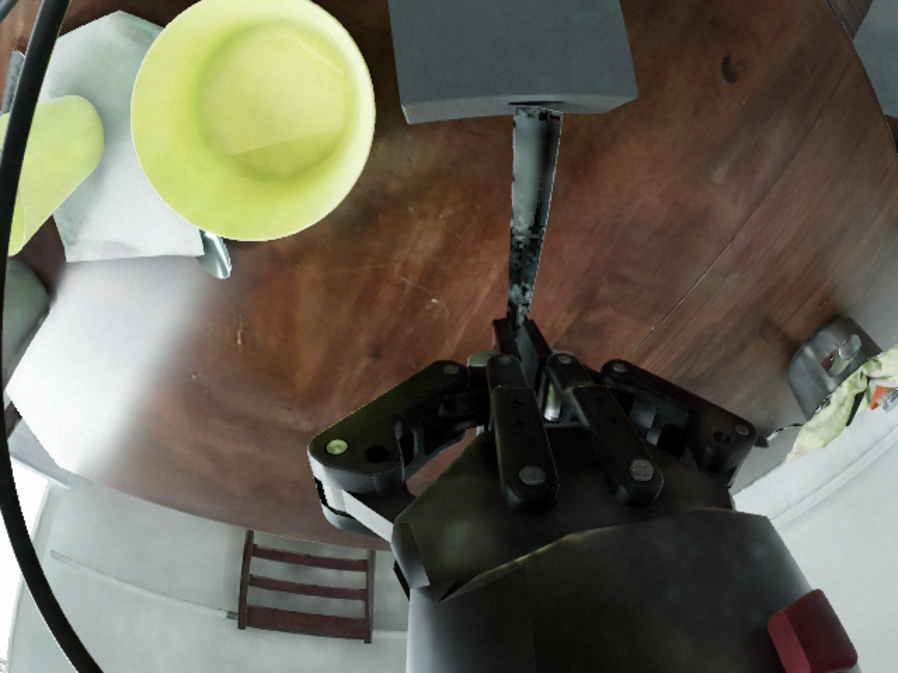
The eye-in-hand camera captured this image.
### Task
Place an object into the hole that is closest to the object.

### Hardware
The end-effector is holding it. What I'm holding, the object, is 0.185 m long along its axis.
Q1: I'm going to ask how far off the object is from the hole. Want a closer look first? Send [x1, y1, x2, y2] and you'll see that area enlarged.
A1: [410, 80, 640, 310]
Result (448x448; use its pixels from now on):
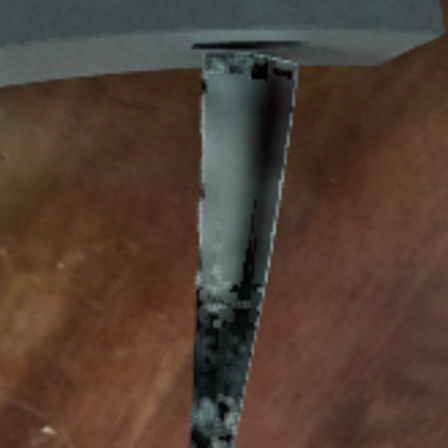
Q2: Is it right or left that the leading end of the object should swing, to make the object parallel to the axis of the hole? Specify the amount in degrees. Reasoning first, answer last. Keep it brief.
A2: Leading end at [250, 52]
50 mm back along its center line: [229, 305]
If it were straight, that would be at [277, 313]
The difference has a component of 48.7 px left
At about 5.12 px/mm, that's 48.7 / 5.12 = 9.5 mm
Its tail end leans asin(9.5 / 50) = 11° that way, so its leading end points right
=> left, 11°
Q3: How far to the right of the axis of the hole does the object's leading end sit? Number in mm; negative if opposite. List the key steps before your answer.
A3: Leading end at [250, 52], hole at [249, 45]
Gap along the axis ≈ 1.0 mm
Pushed straight in, it lands at [249, 47]
Its miss has a component of 0.1 px right
Scale that way ≈ 5.42 px/mm
Offset = 0.1 / 5.42 = 0.0 mm
=> 0.0
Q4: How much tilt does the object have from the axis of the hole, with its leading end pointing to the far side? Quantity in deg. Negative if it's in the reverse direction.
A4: -8
